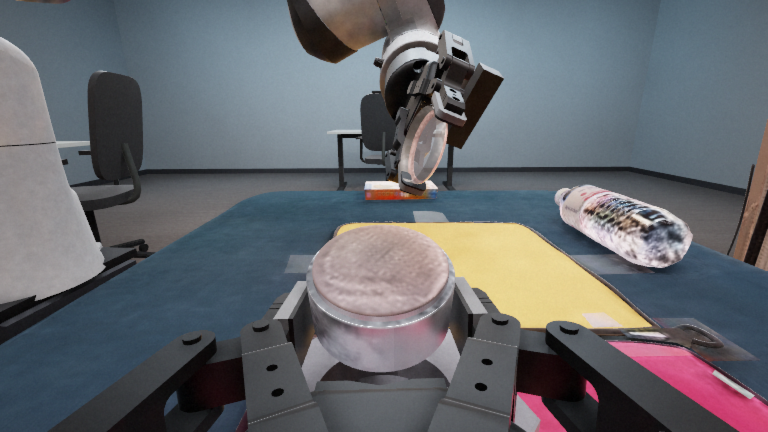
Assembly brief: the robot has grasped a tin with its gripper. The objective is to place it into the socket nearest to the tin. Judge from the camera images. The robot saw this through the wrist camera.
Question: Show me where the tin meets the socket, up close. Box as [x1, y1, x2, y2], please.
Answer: [230, 132, 530, 432]
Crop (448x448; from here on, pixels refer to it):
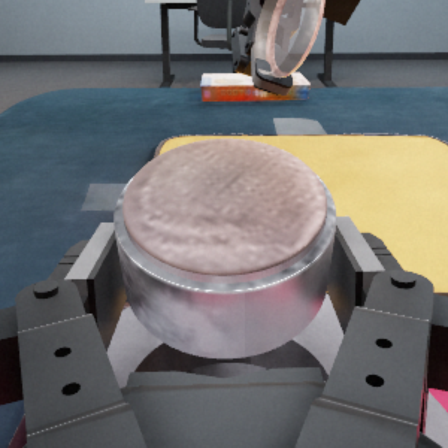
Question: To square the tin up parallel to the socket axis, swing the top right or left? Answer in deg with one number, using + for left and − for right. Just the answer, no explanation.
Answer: -0.2
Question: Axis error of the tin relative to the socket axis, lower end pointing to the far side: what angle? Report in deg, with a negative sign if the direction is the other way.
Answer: 16.6
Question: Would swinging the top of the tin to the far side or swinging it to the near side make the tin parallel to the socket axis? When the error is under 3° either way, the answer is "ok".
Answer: far side
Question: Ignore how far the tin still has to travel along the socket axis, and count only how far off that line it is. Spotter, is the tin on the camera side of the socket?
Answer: No
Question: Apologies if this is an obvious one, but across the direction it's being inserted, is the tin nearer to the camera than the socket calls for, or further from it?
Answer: further
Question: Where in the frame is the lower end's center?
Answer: x=226, y=268
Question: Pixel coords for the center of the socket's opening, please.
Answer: x=229, y=391
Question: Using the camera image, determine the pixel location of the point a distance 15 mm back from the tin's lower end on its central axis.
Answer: x=225, y=230
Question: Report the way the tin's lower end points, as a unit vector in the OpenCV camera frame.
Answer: [0.01, 0.84, 0.54]
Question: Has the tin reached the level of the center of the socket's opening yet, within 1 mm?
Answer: no
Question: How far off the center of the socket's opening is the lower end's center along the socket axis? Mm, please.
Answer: 39.1 mm
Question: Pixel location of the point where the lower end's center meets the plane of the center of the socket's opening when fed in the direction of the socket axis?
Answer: x=227, y=379
